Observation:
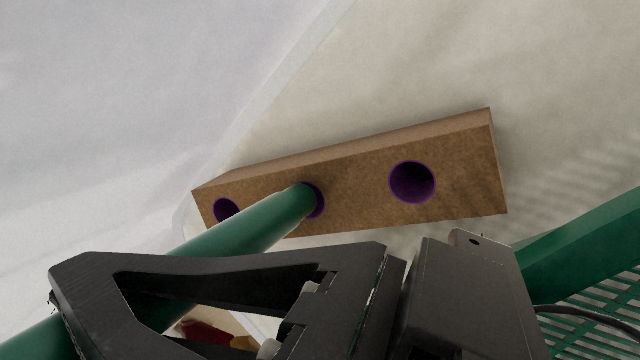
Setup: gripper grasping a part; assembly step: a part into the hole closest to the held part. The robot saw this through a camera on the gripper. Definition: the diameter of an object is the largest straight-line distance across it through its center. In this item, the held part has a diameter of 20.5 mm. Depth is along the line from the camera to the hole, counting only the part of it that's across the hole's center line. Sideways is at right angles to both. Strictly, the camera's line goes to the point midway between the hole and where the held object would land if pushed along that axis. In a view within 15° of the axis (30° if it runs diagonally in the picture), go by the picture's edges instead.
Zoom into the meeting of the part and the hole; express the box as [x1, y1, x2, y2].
[220, 90, 390, 260]
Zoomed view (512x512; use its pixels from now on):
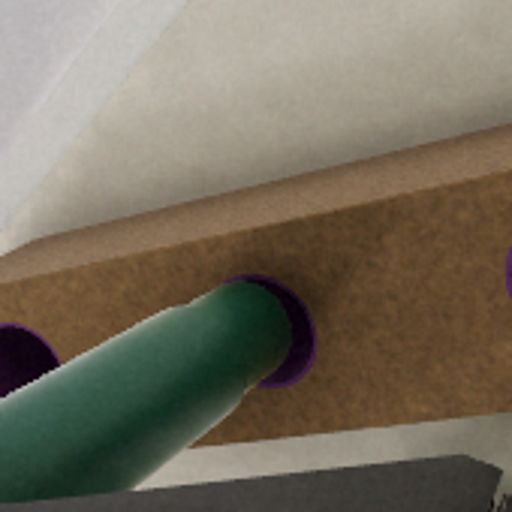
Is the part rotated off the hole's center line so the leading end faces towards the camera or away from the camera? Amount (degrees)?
4.3° away
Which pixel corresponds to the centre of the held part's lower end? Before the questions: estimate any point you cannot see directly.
(246, 328)
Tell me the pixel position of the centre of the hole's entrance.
(260, 332)
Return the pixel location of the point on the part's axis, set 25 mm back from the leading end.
(178, 374)
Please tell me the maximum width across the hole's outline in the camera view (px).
114
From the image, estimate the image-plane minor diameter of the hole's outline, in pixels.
93
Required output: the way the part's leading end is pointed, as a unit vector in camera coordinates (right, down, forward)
[0.40, -0.25, 0.88]
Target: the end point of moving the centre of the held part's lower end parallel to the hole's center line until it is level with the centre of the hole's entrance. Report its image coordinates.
(254, 322)
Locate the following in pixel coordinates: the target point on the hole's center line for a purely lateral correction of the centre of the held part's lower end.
(252, 339)
